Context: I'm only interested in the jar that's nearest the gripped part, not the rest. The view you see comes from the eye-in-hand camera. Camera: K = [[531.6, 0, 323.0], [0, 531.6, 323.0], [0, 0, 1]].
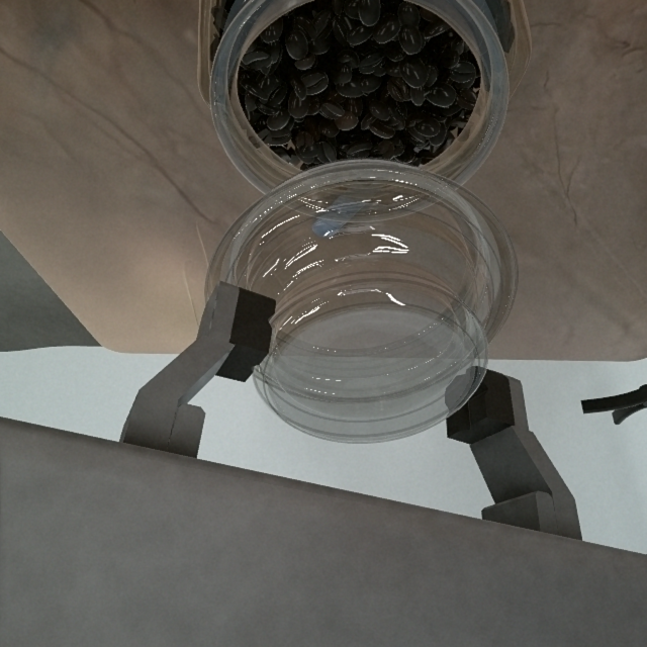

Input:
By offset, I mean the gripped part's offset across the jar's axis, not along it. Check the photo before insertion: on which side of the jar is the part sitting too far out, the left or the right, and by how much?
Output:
The right, 2 mm

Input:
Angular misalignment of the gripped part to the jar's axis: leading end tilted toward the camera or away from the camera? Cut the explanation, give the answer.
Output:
Away

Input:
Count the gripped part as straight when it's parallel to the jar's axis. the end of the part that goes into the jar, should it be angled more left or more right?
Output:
right

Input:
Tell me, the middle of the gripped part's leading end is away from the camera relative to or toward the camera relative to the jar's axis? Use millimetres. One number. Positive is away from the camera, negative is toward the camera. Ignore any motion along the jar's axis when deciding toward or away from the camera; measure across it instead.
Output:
24
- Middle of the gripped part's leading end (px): x=356, y=271
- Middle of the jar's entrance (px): x=355, y=127
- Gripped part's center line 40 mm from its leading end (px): x=368, y=362
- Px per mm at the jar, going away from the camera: 2.5
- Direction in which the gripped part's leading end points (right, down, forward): [-0.04, -0.69, 0.72]
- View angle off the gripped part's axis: 39°
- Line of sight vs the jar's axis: 39°
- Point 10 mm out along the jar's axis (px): x=355, y=148
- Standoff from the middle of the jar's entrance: 41 mm
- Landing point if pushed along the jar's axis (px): x=358, y=181
